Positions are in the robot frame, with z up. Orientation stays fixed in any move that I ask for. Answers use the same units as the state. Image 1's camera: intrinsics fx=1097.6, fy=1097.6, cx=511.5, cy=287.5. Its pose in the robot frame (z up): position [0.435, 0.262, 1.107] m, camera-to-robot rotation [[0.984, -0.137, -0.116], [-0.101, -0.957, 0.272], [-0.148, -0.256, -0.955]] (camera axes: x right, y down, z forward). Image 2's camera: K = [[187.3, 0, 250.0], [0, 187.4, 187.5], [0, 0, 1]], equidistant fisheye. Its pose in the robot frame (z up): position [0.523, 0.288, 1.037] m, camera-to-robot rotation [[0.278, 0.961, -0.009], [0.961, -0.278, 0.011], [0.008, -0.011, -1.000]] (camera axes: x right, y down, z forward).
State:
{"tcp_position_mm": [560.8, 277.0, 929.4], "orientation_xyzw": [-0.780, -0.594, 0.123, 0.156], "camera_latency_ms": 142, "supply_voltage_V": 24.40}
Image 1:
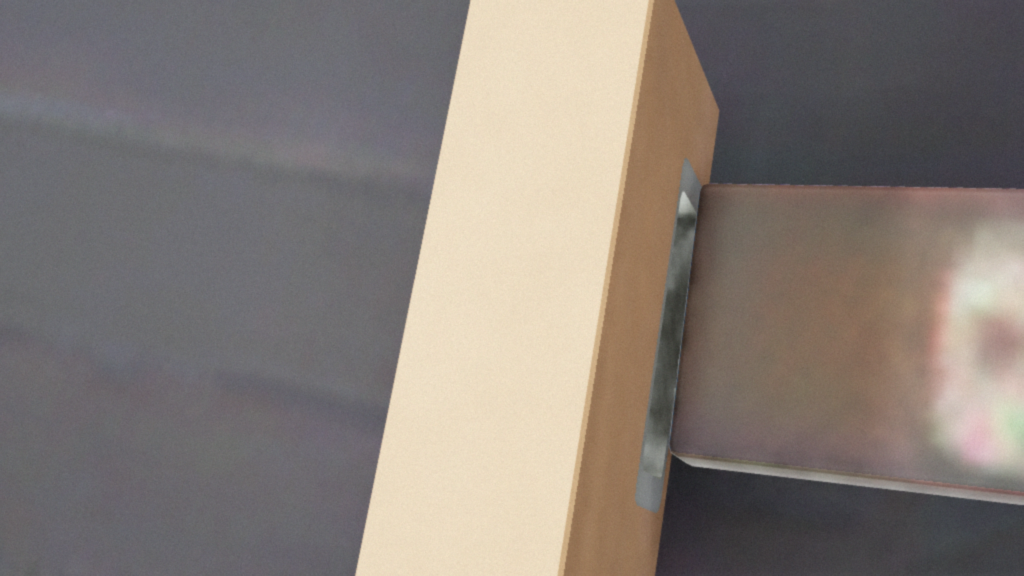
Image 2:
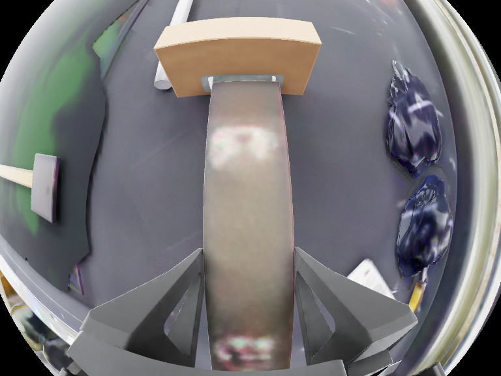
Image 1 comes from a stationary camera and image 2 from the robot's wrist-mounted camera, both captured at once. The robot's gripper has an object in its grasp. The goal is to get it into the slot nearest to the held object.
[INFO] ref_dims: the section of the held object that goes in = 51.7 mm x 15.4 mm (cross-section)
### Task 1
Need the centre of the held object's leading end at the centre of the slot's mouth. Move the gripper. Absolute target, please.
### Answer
[557.1, 274.8, 930.8]
